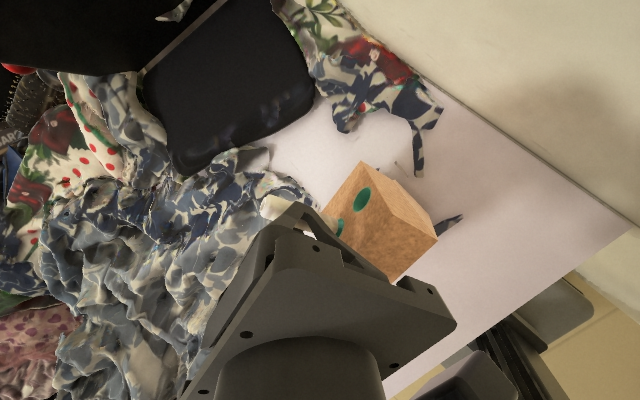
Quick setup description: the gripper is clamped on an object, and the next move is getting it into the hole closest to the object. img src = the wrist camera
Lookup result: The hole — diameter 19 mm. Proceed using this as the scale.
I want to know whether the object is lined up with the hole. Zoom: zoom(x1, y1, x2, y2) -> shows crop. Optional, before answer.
zoom(250, 160, 370, 280)
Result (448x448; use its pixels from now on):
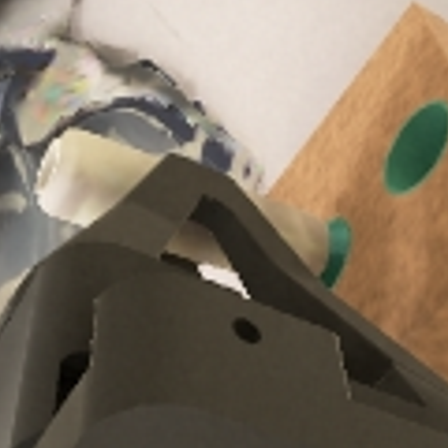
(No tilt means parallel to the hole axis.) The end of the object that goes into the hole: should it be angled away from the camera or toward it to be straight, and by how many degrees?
Toward the camera, 6°
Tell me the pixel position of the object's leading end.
(314, 256)
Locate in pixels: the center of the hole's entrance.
(321, 262)
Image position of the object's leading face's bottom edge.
(301, 289)
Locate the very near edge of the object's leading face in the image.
(331, 264)
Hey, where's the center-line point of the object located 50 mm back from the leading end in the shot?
(90, 180)
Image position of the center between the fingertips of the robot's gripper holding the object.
(175, 204)
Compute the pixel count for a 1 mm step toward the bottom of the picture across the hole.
4.8
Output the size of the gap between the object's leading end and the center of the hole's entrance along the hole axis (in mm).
3.2 mm
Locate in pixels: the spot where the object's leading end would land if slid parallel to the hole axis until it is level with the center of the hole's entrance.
(326, 262)
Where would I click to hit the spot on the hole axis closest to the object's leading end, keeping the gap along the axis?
(309, 256)
